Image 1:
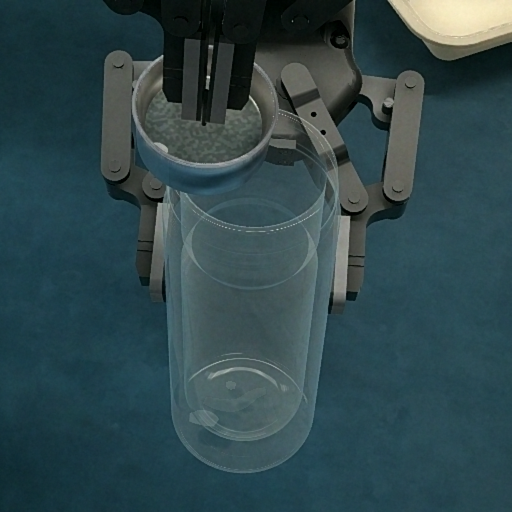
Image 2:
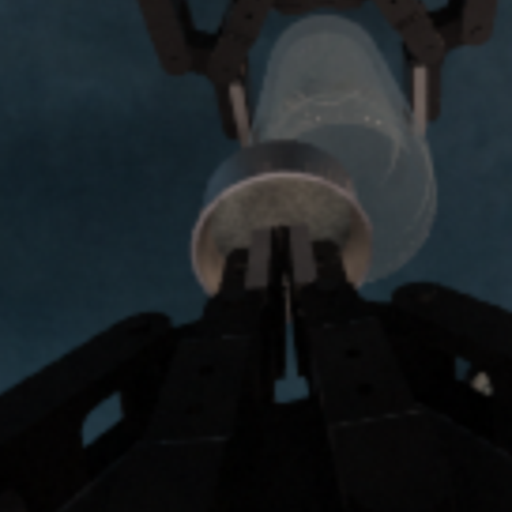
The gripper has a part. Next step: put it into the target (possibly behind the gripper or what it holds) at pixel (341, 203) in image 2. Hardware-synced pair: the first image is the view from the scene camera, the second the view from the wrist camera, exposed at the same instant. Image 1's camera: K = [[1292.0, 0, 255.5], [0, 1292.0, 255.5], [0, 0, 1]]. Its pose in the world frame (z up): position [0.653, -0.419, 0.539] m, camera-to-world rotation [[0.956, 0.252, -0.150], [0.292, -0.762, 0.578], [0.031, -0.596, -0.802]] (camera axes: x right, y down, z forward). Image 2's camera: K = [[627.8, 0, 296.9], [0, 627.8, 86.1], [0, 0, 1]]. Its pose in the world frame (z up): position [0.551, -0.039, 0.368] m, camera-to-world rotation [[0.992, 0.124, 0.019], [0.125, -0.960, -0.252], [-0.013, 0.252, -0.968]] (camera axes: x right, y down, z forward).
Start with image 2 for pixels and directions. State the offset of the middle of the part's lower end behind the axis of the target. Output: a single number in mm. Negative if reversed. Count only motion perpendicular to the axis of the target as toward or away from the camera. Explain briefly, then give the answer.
Image 2: leading end at (280, 207), target at (341, 203)
Image 1: leading end at (202, 138), target at (253, 167)
Let g be the gap along the axis, d the offset away from image 2's camera, and s the offset to the right in image 2
s ≈ -19.2 mm
In image 2 it looks -0.9 mm out along the axis: 0.43 g + 0.9 d + 0.1 s = -0.9
In image 1 it looks 9.5 mm out along the axis: 0.65 g - 0.75 d - 0.09 s = 9.5
Solving: g = 8.6 mm, d = -3.0 mm
=> -3.0

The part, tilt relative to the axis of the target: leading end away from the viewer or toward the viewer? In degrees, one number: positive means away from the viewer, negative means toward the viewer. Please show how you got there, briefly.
Leading end at (280, 207)
30 mm back along its center line: (284, 272)
If it were straight, that would be at (276, 258)
The difference has a component of 15.1 px away from the viewer
At about 3.41 px/mm, that's 15.1 / 3.41 = 4.4 mm
Its back end leans asin(4.4 / 30) = 8° that way, so its leading end points toward the viewer
=> -8

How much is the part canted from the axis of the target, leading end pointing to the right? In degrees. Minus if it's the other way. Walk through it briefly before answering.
Leading end at (280, 207)
30 mm back along its center line: (284, 272)
If it were straight, that would be at (276, 258)
The difference has a component of 8.3 px to the right
At about 3.8 px/mm, that's 8.3 / 3.8 = 2.2 mm
Its back end leans asin(2.2 / 30) = 4° that way, so its leading end points to the left
=> -4
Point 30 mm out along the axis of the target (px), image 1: (256, 110)
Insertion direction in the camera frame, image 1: [-0.03, 0.60, 0.80]
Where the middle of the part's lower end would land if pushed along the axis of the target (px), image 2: (281, 196)
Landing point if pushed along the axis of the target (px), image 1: (202, 154)

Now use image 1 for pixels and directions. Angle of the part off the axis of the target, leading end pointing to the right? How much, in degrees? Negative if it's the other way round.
-3

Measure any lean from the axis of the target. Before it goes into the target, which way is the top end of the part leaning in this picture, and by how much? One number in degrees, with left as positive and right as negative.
-3°
